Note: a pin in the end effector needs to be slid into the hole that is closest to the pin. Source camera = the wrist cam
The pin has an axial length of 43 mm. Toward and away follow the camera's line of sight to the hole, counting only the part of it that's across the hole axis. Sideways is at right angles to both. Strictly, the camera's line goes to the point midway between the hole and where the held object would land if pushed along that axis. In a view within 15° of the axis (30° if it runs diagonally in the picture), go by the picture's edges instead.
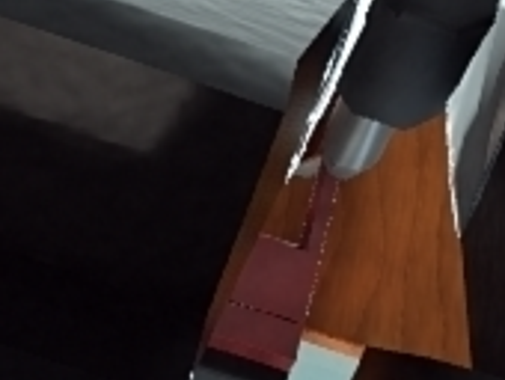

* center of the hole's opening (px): (289, 158)
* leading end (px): (341, 162)
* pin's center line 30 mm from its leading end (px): (407, 33)
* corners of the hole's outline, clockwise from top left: (277, 79), (340, 99), (303, 245), (233, 223)
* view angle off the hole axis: 31°
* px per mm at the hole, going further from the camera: 6.1
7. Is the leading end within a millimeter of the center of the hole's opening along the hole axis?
no
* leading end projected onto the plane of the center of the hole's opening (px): (326, 193)
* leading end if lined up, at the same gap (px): (303, 126)
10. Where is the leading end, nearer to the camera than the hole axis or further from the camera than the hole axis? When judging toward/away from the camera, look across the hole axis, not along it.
nearer
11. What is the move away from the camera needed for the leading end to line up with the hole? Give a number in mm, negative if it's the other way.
2.5
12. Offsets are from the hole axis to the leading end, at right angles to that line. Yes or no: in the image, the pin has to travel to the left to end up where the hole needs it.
Yes
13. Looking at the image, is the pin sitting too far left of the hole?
No
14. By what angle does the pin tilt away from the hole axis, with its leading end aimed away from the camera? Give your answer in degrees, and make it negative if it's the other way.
-4
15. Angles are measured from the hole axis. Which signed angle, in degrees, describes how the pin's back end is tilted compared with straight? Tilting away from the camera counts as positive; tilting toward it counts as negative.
+4°
